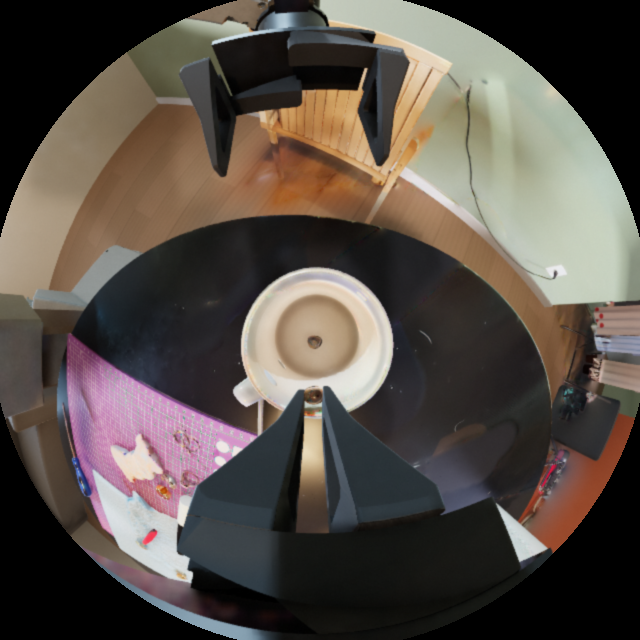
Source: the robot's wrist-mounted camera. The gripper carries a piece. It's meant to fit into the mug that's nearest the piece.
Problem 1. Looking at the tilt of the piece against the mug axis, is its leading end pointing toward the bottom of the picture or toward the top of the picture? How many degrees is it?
Can't tell exactly from this view: probably between 39° up and 14° down. A closer look or another angle would help.
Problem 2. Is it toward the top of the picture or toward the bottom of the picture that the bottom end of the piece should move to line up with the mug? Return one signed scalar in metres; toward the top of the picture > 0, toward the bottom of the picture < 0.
0.0230
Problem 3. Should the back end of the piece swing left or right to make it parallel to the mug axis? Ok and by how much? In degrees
Hard to tell from this view: probably between 25° left and 28° right. A closer look or another angle would help.
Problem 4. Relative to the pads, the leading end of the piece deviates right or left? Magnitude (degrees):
Hard to tell from this view: probably between 20° left and 32° right. I'd look again from closer, or from another side.
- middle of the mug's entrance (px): [315, 347]
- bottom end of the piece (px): [314, 394]
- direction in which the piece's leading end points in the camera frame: [-0.05, -0.40, 0.91]
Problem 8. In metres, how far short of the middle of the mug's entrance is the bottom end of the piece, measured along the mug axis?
Can't tell exactly when looking along the axis: roughly 0.0000 to 0.0110 m. A side view would settle it.
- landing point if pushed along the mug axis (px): [314, 392]
